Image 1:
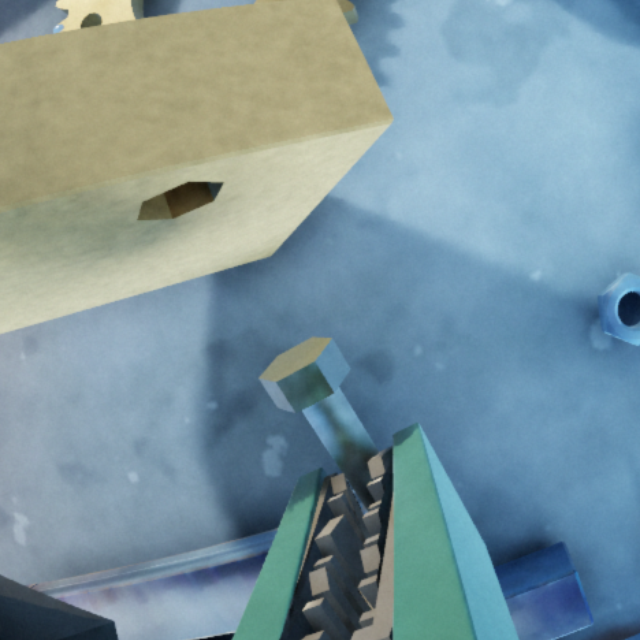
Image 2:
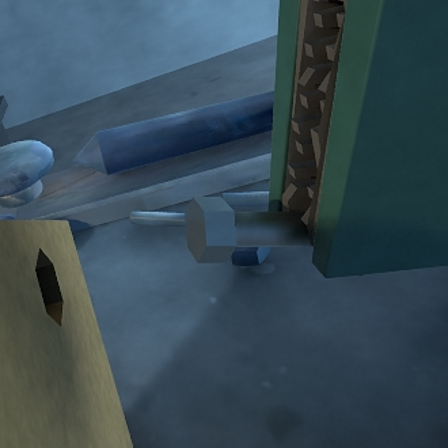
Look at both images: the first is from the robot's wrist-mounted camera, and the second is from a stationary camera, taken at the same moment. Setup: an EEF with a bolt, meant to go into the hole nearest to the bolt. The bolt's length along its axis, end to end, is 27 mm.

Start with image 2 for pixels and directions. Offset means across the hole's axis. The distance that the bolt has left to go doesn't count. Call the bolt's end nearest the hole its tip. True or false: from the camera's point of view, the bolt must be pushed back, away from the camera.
False

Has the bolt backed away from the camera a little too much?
Yes

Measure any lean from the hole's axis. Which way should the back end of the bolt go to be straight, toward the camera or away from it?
Toward the camera, by 18°.

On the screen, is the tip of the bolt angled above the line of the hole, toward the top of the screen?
Yes

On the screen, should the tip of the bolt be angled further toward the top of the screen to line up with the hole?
No

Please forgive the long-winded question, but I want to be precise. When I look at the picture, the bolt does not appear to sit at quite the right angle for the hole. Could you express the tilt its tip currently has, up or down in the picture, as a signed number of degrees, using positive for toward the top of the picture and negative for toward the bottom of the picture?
+14°

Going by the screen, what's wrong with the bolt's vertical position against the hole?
It's high

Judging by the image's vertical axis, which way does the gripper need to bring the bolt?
Down

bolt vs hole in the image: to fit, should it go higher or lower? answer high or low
low
